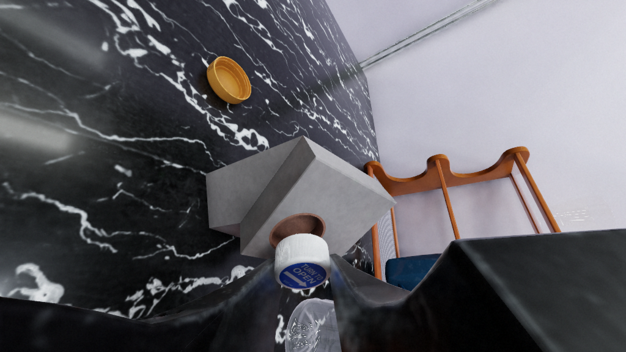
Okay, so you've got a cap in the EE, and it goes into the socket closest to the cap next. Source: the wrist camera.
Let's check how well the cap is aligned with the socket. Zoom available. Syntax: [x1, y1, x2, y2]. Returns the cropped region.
[250, 210, 360, 320]
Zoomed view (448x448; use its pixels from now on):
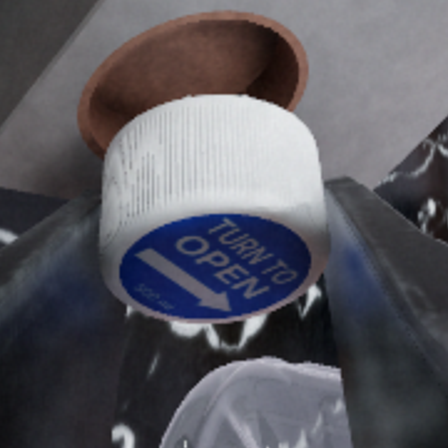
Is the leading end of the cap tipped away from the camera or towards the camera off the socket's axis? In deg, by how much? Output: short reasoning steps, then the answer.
Leading end at (211, 163)
10 mm back along its center line: (214, 228)
If it were straight, that would be at (229, 226)
The difference has a component of 1.6 px towards the camera
At about 4.09 px/mm, that's 1.6 / 4.09 = 0.4 mm
Its tail end leans asin(0.4 / 10) = 2° that way, so its leading end points away from the camera
Answer: away, 2°
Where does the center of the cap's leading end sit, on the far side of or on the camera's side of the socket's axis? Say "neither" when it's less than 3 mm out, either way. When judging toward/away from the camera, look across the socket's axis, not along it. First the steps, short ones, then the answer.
Leading end at (211, 163), socket at (197, 98)
Gap along the axis ≈ 6.9 mm
Pushed straight in, it lands at (200, 124)
Its miss has a component of 26.4 px away from the camera
Scale that way ≈ 4.28 px/mm
Offset = 26.4 / 4.28 = 6.2 mm
Answer: far side
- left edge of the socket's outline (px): (91, 132)
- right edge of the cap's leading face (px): (316, 146)
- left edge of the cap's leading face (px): (107, 180)
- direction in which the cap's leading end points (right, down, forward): [-0.08, -0.57, 0.82]
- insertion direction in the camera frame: [-0.28, -0.56, 0.78]
